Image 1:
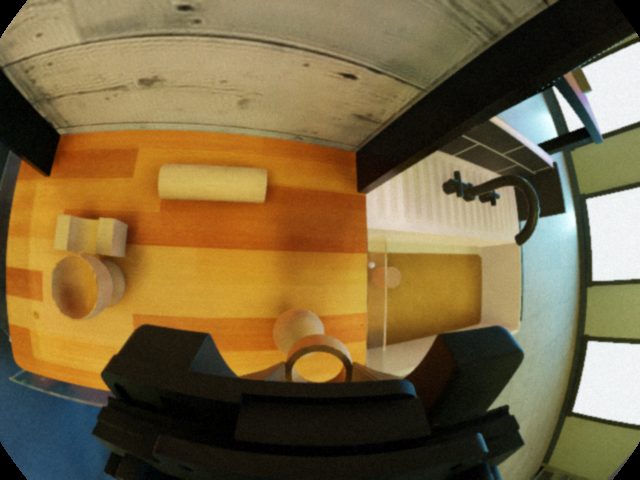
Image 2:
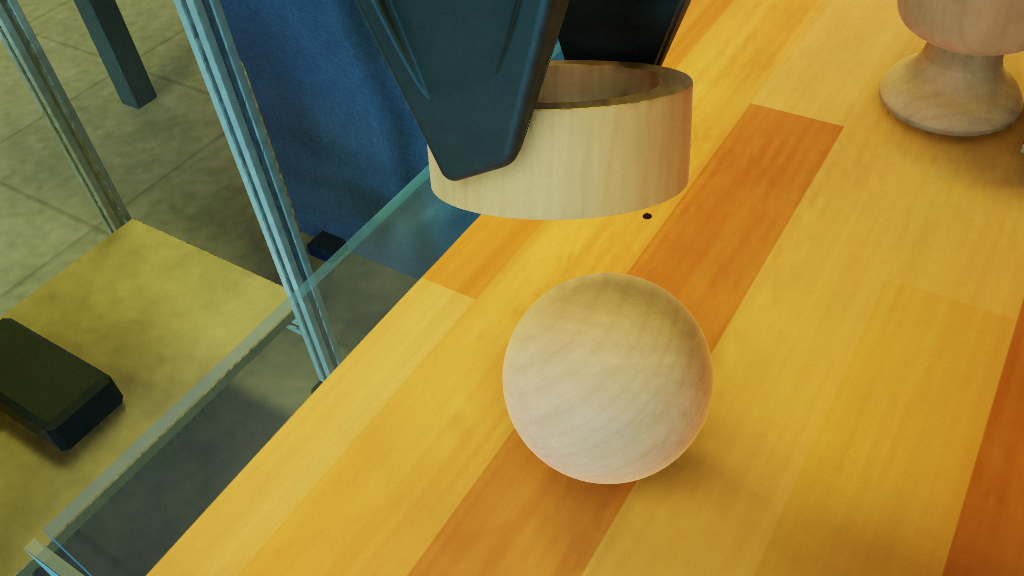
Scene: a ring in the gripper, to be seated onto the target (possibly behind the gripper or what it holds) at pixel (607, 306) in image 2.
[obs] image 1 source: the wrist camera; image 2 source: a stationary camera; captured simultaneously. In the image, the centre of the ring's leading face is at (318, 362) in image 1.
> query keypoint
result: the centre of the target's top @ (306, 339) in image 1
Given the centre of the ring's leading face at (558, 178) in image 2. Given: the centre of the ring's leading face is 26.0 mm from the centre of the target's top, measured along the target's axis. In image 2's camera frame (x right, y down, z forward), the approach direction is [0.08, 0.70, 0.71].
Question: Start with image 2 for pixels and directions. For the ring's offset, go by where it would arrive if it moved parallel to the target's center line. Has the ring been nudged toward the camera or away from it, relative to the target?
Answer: Away from it
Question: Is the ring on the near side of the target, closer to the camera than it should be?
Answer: No
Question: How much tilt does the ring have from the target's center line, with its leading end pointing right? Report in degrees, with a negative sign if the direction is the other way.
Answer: -1
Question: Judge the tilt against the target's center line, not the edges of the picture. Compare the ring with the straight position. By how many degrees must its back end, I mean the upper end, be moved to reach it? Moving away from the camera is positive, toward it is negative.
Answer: -22°
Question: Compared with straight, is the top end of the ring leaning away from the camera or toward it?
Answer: Away
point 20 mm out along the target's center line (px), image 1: (315, 347)
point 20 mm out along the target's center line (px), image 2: (607, 221)
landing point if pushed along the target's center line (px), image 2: (564, 290)
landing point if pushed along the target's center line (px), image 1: (306, 350)
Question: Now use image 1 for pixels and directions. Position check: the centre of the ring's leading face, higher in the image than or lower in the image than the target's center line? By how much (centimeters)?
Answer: lower, 0.9 cm
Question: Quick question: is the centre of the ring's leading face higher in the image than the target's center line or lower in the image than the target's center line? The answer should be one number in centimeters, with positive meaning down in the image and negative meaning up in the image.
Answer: +0.9
